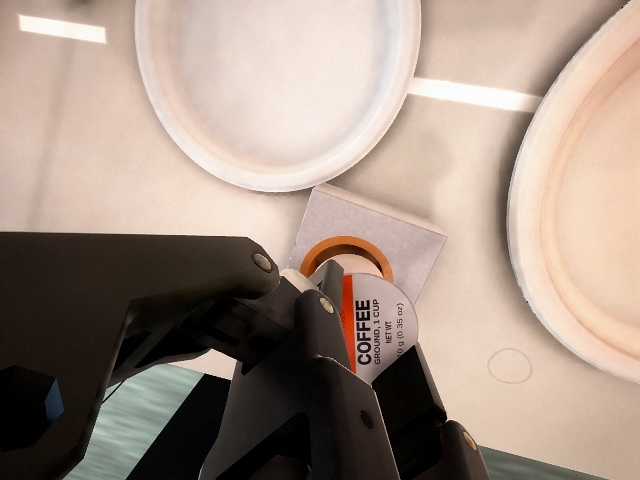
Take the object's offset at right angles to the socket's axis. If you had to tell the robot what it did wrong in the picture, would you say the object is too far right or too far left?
I'd say it's too far right.

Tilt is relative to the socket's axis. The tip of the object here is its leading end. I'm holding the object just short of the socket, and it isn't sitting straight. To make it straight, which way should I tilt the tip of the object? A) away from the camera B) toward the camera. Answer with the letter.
B

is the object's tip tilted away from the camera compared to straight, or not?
yes

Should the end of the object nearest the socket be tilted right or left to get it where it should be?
right
